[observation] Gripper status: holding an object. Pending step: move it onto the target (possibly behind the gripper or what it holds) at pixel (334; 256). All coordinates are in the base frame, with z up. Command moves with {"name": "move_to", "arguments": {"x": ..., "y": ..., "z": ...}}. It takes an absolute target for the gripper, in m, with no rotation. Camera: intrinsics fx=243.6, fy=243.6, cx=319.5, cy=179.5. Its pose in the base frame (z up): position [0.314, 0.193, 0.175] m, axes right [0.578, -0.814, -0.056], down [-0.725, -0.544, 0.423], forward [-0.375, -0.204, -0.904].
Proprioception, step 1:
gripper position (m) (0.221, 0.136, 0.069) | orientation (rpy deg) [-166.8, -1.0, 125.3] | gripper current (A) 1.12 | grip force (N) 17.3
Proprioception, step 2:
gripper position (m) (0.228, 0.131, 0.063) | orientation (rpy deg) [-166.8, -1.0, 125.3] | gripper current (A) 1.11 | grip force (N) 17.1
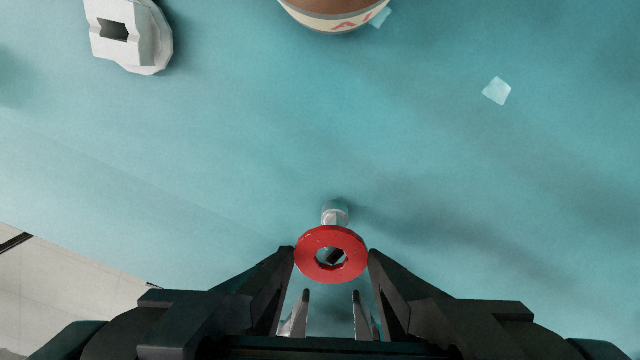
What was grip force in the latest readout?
17.1 N

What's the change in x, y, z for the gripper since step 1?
(0.007, -0.005, -0.006)

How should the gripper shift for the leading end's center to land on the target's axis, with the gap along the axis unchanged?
{"name": "move_to", "arguments": {"x": 0.224, "y": 0.125, "z": 0.063}}
